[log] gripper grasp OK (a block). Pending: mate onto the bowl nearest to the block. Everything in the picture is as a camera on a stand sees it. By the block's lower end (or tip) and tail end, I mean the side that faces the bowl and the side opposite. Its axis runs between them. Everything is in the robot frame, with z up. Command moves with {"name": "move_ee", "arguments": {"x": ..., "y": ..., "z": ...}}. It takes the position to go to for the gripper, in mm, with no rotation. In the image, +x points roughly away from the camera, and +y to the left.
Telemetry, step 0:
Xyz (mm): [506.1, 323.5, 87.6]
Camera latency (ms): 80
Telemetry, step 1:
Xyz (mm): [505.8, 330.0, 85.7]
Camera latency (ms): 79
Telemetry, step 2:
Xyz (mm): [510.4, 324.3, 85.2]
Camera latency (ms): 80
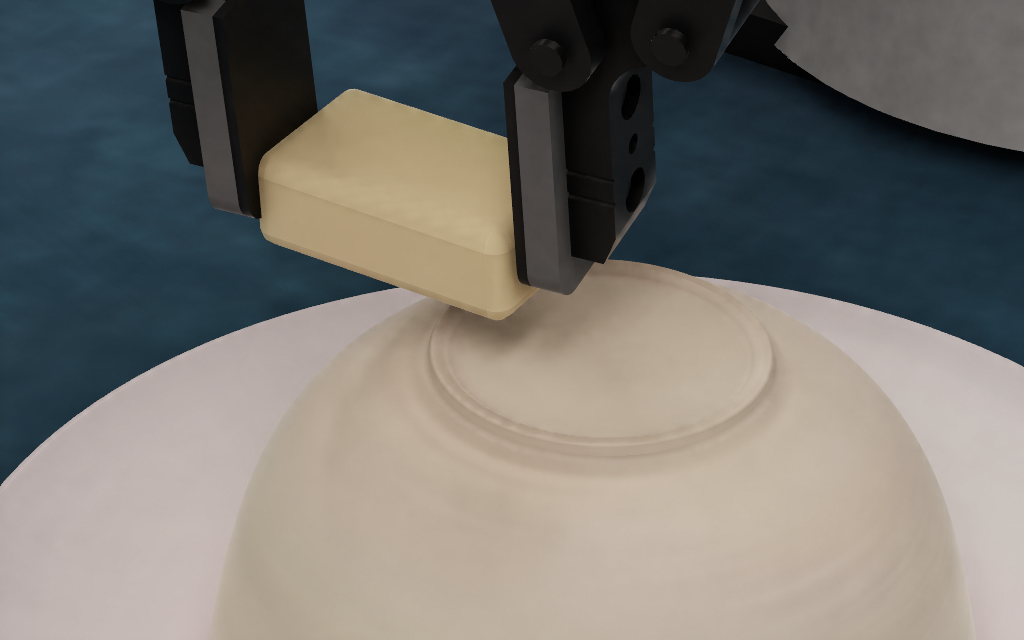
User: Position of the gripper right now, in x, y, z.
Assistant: [510.4, 324.3, 85.2]
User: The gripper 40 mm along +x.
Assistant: {"name": "move_ee", "arguments": {"x": 550.4, "y": 324.3, "z": 85.2}}
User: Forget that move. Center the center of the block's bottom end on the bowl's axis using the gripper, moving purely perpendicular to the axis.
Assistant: {"name": "move_ee", "arguments": {"x": 497.8, "y": 298.0, "z": 85.2}}
